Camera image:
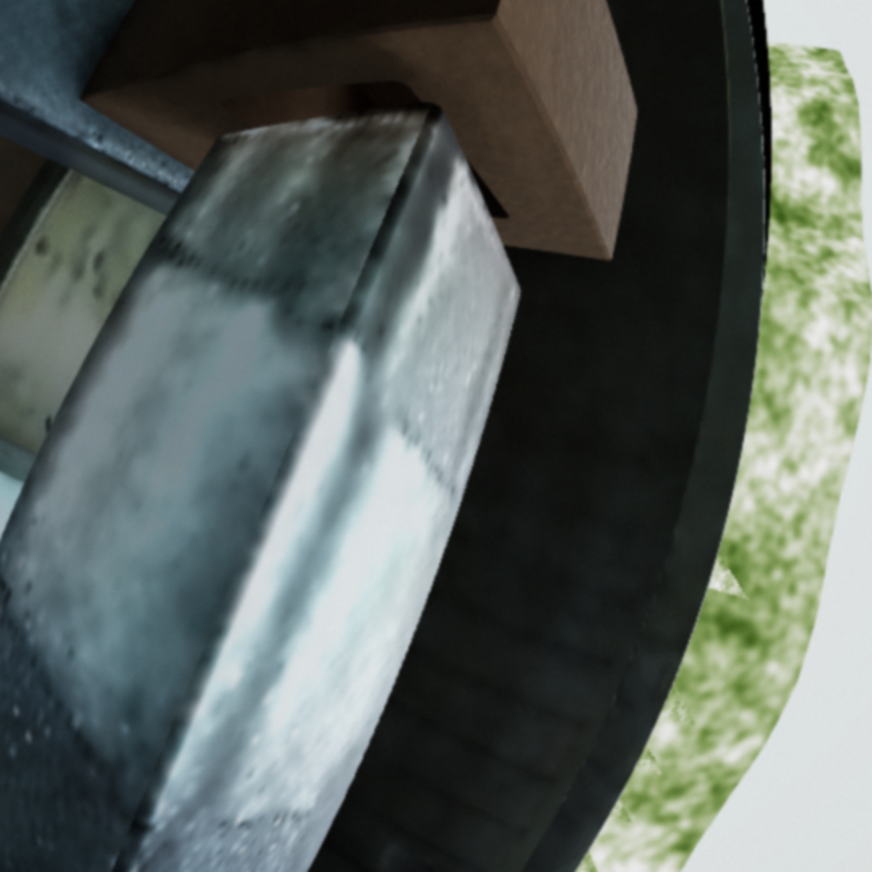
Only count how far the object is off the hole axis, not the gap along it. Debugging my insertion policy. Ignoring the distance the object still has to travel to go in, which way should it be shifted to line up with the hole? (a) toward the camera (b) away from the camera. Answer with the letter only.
b
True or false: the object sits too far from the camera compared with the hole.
False
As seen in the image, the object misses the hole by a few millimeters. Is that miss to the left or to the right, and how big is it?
To the right, 5.3 mm
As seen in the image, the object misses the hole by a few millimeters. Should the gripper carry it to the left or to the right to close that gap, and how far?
To the left, 5.3 mm
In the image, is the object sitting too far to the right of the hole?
Yes
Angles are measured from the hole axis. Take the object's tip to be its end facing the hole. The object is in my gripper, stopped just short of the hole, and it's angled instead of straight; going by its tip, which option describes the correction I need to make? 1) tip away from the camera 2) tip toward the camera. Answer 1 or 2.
2
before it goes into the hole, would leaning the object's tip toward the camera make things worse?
no
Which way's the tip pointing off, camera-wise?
Away from the camera.
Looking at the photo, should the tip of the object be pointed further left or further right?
It should be pointed further left.
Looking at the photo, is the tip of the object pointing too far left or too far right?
It's pointing too far right.
